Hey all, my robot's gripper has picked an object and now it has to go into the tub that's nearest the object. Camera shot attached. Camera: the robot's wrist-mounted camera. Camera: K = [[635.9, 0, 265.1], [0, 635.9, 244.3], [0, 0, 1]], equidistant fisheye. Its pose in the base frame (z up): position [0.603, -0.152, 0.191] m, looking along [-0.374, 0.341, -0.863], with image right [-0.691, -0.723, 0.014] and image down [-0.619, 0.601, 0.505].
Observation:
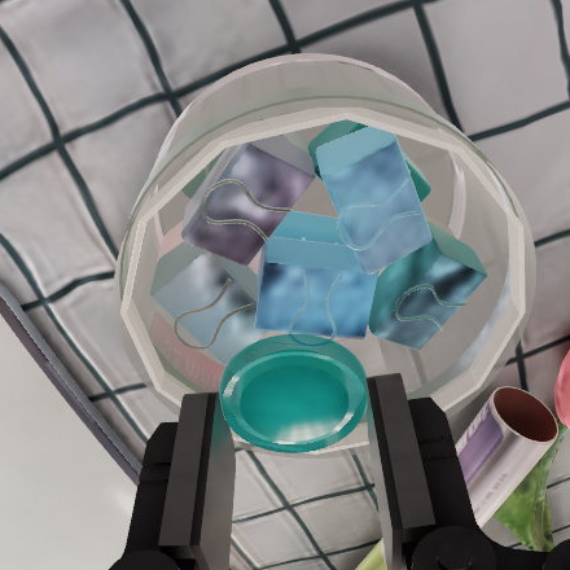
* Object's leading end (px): (293, 386)
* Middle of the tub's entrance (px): (330, 315)
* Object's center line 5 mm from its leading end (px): (294, 404)
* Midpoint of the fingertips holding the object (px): (297, 439)
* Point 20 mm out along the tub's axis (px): (339, 374)
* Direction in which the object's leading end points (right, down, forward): [0.01, -0.51, 0.86]
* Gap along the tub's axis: 0.0222 m
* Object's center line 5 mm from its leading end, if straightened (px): (294, 404)
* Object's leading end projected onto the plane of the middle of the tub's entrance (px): (288, 320)
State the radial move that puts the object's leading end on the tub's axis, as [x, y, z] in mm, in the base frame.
[-5.6, -7.6, 0.0]
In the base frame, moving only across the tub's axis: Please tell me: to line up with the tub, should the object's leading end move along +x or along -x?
-x
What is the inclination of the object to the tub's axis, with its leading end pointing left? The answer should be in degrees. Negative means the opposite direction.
-1
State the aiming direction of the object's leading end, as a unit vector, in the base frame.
[-0.01, -0.02, -1.00]
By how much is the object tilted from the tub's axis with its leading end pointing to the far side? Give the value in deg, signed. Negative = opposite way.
0
